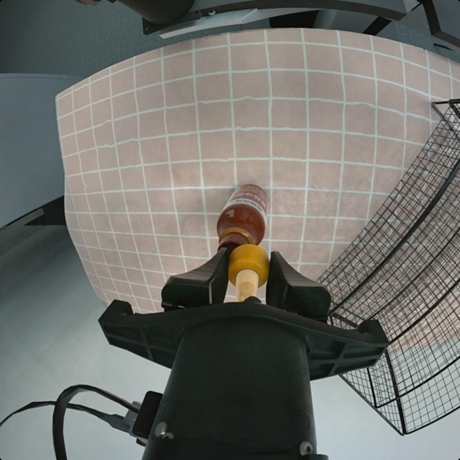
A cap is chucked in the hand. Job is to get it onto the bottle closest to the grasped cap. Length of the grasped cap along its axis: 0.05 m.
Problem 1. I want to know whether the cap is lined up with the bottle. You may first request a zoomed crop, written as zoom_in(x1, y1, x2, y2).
zoom_in(190, 240, 290, 340)
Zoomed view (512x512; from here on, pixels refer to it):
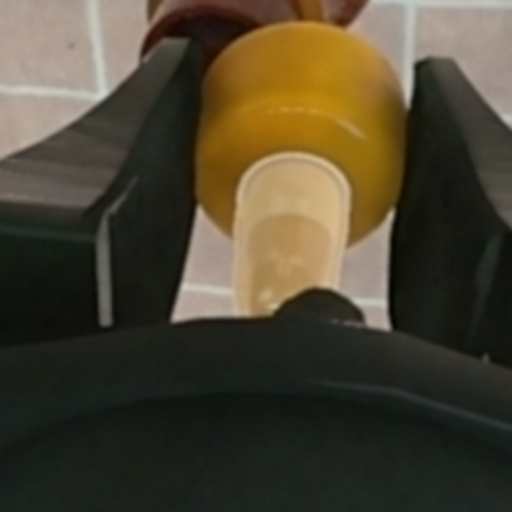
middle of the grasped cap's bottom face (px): (302, 110)
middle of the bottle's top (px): (212, 72)
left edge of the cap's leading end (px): (201, 86)
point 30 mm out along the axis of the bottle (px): (171, 184)
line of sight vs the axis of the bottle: 33°
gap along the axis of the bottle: 5.4 mm
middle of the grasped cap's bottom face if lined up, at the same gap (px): (206, 90)
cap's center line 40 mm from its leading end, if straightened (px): (263, 282)
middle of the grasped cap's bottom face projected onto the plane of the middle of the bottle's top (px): (306, 92)
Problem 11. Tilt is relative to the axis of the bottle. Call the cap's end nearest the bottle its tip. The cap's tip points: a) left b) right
a
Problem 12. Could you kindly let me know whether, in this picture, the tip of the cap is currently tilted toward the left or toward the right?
The tip is tilted toward the left.
